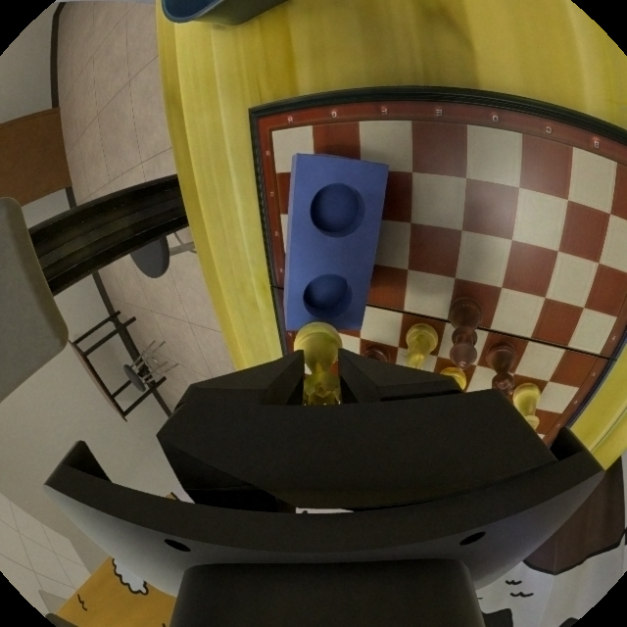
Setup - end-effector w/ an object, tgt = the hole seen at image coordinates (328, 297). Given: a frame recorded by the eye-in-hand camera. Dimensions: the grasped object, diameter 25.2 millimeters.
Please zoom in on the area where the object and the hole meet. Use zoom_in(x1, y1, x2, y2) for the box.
zoom_in(230, 220, 430, 420)
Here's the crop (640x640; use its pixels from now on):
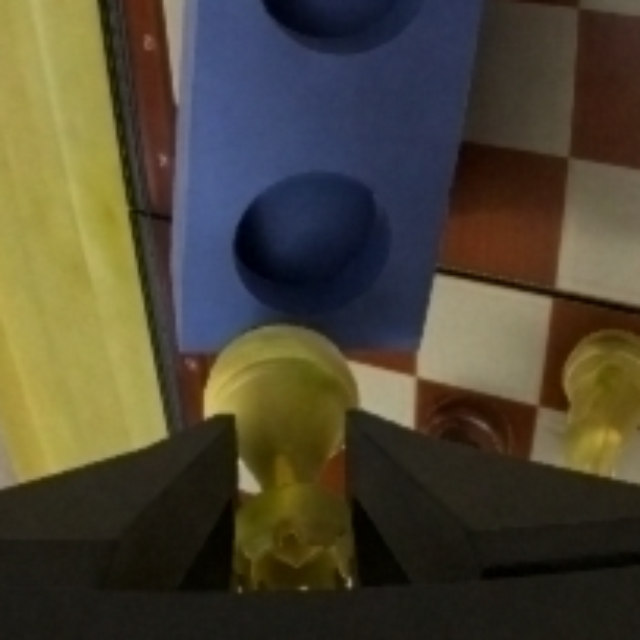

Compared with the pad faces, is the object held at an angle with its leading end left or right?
left

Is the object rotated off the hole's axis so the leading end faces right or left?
right

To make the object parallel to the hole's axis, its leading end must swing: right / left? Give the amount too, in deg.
6 degrees left

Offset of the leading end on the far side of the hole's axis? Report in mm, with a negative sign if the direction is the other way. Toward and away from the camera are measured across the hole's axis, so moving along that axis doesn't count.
12.8

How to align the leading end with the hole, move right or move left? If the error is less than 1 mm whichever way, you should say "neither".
right

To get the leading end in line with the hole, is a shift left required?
no

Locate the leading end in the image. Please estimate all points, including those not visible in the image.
[279, 379]

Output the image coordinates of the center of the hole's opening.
[313, 246]

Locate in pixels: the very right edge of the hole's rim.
[389, 221]

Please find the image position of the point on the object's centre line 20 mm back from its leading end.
[286, 461]

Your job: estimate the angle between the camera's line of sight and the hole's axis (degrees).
29

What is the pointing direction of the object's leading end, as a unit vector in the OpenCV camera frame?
[-0.04, -0.54, 0.84]

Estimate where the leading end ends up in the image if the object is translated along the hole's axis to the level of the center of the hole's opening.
[265, 326]
